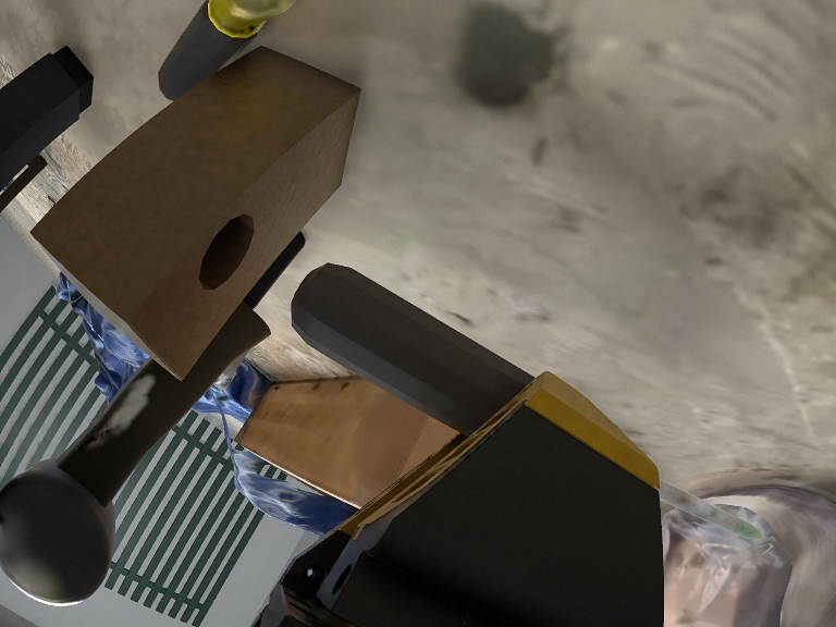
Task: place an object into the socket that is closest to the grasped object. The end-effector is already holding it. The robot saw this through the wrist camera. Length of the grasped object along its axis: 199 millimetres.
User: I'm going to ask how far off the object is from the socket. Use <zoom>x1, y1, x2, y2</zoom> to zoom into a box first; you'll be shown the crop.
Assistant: <zoom>190, 130, 610, 550</zoom>
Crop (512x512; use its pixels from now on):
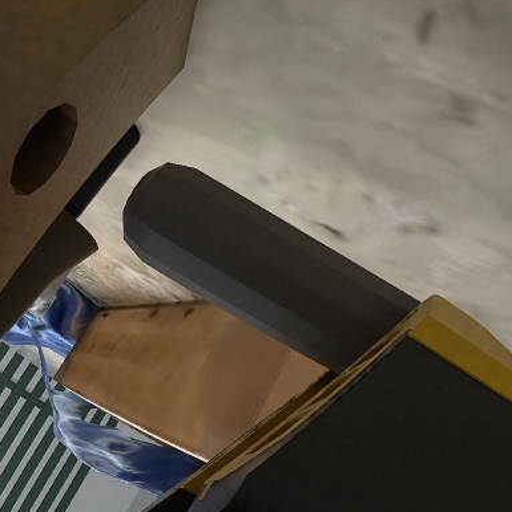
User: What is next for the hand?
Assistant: Shift the object 0.26 cm down in the image and 0.22 cm farther from the camera. Then slide it straight in.
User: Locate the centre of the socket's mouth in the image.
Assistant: [45, 150]
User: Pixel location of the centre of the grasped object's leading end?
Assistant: [136, 194]
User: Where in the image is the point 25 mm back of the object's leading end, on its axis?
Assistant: [233, 251]
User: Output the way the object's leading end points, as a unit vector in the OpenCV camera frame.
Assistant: [-0.86, -0.50, -0.03]
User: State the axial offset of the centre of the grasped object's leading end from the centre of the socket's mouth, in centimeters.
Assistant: 2.57
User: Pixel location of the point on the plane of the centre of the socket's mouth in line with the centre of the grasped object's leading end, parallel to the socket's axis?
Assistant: [48, 138]
